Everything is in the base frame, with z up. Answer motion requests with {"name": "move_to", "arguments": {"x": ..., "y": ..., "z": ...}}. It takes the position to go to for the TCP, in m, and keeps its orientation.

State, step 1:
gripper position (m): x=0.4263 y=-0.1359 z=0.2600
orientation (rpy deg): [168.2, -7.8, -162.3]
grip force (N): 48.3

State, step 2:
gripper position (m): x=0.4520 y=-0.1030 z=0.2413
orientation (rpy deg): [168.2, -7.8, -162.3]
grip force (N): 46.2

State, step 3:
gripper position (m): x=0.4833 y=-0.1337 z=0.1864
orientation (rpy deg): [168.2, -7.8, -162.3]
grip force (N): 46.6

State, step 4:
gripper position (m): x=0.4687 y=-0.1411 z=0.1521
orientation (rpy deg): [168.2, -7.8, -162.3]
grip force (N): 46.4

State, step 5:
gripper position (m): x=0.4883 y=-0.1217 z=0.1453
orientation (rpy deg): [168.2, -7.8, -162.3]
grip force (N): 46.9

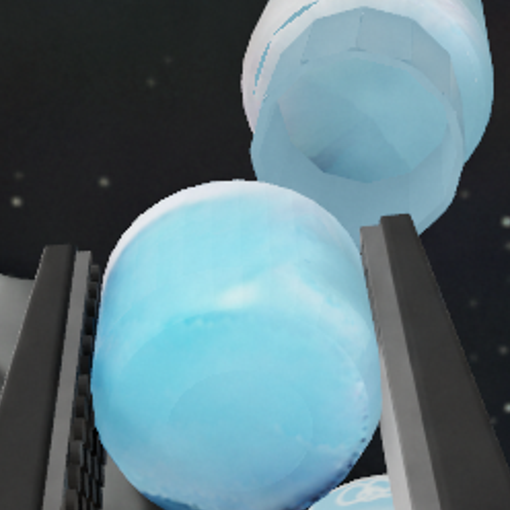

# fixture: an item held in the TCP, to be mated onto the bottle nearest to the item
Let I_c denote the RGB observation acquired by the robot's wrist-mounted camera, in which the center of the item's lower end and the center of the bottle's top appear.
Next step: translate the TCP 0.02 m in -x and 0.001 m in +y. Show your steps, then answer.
Now at x=0.4883 y=-0.1217 z=0.1453
Move by x=-0.0200 y=0.0010 z=0.0000
x: 0.4883 - 0.0200 = 0.4683
y: -0.1217 + 0.0010 = -0.1207
z: 0.1453 + 0.0000 = 0.1453
Final answer: {"name": "move_to", "arguments": {"x": 0.4683, "y": -0.1207, "z": 0.1453}}
